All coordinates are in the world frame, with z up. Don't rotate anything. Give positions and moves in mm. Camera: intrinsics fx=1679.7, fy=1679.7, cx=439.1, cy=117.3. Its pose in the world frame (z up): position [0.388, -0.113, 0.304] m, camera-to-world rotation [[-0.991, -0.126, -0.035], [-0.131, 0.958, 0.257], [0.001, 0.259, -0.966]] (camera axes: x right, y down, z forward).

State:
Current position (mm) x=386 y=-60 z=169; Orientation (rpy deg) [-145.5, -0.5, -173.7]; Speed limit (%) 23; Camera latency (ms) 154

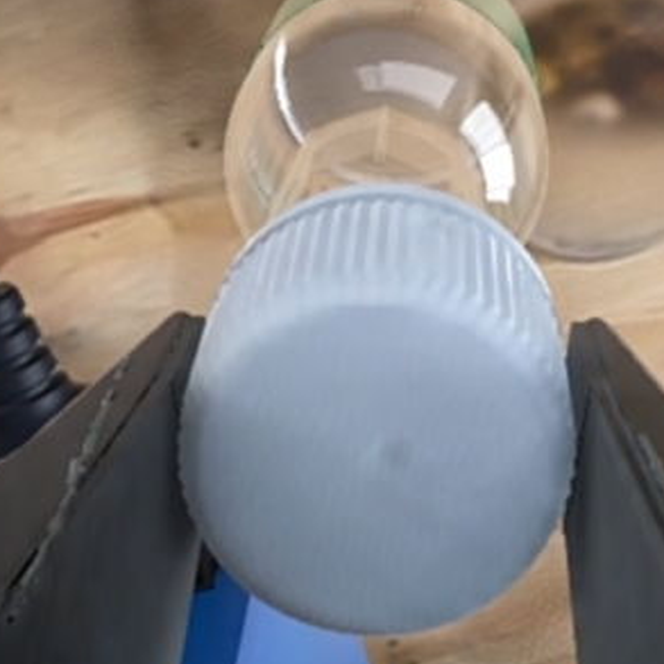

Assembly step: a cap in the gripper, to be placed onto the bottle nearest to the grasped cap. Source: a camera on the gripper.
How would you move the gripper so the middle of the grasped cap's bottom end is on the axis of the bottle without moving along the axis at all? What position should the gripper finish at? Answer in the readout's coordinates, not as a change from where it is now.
x=388 y=-54 z=169
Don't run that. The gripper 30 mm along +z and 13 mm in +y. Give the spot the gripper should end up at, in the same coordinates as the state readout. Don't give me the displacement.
x=386 y=-47 z=199
